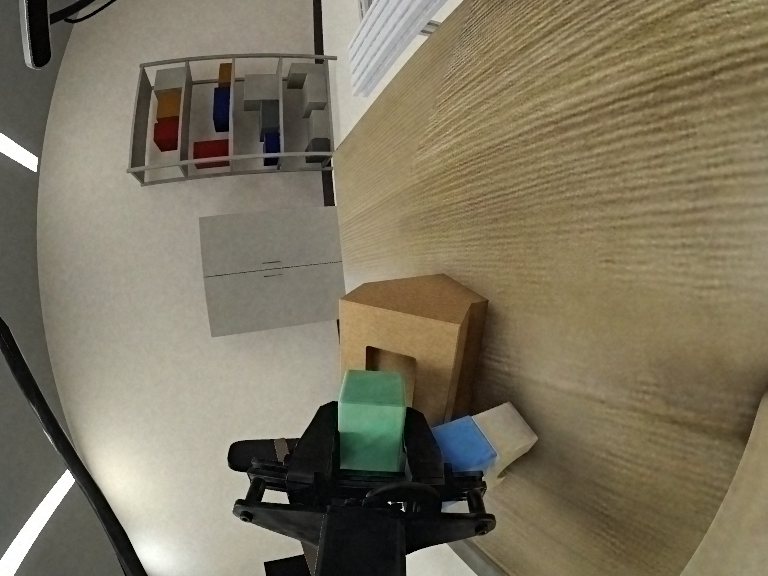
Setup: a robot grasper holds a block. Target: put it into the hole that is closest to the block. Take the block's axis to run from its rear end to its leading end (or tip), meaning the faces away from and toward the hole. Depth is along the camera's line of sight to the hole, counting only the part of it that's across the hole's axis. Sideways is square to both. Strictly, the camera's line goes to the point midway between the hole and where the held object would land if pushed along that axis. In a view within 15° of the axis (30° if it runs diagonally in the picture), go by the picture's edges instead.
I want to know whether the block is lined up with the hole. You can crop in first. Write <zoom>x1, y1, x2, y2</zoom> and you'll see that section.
<zoom>300, 320, 470, 490</zoom>
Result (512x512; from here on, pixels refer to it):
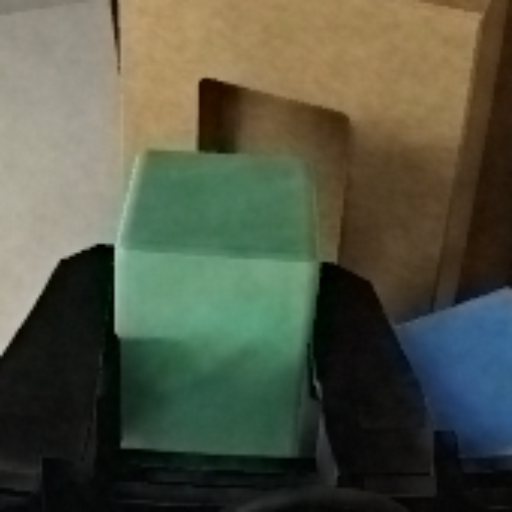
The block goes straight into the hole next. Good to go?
Not yet. Swing the block's rear end 18.5 deg left and 13.7 deg farther from the camera, pivoting on its leading end. Then guide it straight in.
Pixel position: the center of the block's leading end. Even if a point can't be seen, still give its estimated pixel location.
[218, 289]
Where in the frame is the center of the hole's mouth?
[265, 223]
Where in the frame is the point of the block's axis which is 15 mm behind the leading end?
[214, 343]
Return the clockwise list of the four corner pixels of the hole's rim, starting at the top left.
[197, 74], [353, 114], [326, 352], [194, 309]
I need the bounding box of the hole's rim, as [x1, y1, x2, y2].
[194, 74, 353, 352]
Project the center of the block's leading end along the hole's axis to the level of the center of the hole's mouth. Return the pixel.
[265, 223]
